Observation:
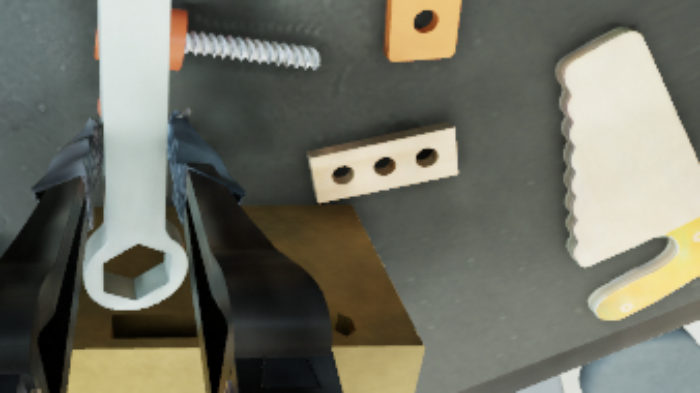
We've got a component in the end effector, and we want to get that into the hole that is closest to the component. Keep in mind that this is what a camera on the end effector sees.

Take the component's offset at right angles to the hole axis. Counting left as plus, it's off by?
9.0 mm
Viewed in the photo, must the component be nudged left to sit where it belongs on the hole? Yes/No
No
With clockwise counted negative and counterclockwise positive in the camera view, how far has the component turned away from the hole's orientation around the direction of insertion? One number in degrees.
+10°
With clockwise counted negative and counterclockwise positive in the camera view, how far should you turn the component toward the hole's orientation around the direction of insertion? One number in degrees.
-10°
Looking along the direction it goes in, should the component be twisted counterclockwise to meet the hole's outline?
No.
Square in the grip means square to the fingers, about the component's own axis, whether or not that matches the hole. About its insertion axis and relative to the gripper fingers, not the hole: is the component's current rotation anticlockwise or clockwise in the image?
anticlockwise
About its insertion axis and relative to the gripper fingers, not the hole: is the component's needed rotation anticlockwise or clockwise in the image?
clockwise
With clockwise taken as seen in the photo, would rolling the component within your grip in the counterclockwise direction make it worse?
Yes
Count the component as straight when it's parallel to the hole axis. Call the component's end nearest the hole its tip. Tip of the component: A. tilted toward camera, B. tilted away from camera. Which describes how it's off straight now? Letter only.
B
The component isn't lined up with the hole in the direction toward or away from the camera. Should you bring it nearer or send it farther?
Farther
